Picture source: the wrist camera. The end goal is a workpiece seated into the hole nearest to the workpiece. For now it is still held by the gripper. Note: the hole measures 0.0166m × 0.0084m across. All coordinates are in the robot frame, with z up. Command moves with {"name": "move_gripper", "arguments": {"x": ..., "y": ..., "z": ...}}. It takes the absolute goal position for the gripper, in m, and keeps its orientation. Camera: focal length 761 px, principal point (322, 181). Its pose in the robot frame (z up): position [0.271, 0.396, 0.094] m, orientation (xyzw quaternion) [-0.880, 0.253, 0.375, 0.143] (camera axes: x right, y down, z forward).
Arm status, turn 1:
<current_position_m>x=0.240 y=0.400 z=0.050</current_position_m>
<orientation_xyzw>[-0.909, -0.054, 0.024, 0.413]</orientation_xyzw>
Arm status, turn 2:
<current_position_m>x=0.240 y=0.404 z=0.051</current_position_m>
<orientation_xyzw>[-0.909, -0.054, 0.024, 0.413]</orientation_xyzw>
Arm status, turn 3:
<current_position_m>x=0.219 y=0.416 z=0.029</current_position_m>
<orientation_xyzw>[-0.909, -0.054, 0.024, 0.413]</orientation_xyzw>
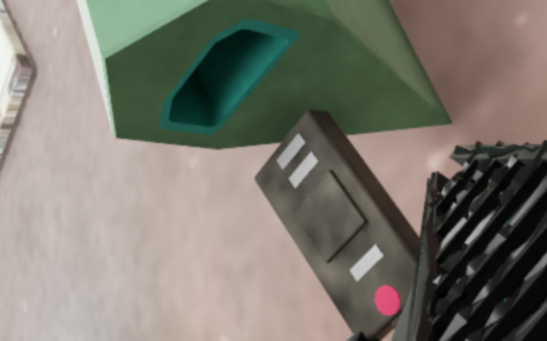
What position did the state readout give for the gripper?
x=0.219 y=0.416 z=0.029

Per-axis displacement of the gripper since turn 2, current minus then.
x=-0.021 y=0.012 z=-0.022

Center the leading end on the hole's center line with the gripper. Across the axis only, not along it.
{"name": "move_gripper", "arguments": {"x": 0.223, "y": 0.416, "z": 0.040}}
